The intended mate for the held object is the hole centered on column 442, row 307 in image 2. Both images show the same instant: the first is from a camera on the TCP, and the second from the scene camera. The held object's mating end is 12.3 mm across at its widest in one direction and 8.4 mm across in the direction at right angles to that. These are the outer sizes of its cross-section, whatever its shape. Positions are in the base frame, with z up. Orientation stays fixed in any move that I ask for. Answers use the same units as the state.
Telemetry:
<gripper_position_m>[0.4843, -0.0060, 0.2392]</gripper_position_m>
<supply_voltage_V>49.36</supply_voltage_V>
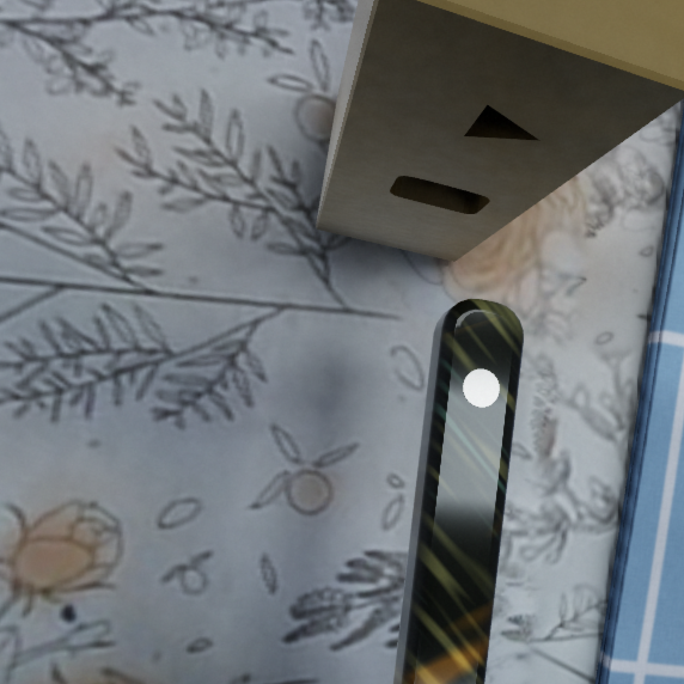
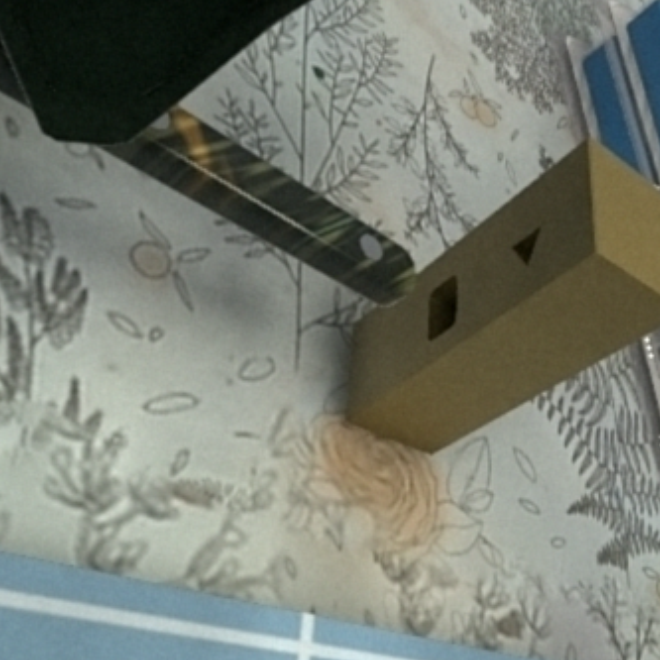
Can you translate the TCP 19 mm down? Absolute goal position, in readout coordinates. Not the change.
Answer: [0.4843, -0.0060, 0.2202]
